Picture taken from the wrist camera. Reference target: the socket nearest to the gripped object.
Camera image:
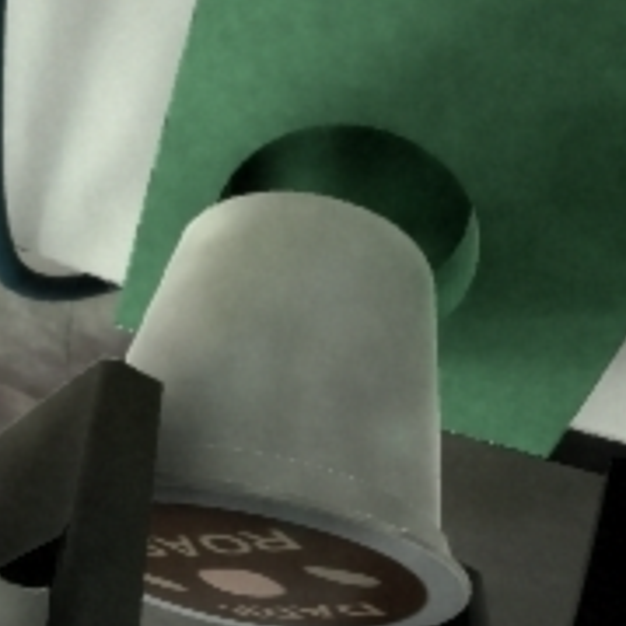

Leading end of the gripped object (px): [304, 279]
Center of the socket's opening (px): [344, 247]
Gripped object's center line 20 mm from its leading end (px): [280, 401]
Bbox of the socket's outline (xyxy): [212, 124, 478, 352]
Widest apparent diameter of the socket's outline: 268 px
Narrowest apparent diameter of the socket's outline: 226 px
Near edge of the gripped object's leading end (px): [315, 191]
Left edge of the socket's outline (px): [212, 226]
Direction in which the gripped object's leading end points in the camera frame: [0.18, -0.71, 0.68]
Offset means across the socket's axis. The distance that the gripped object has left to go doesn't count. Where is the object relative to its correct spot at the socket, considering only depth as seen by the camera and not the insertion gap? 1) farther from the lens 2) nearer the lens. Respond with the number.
2
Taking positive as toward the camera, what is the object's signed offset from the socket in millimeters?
+3 mm
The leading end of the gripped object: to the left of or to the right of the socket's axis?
Left
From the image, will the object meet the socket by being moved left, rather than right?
No
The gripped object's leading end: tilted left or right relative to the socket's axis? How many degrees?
1 degree right
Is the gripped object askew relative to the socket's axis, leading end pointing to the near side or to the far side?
Near side
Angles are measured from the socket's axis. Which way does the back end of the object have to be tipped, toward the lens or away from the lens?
Toward the lens
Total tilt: 19 degrees
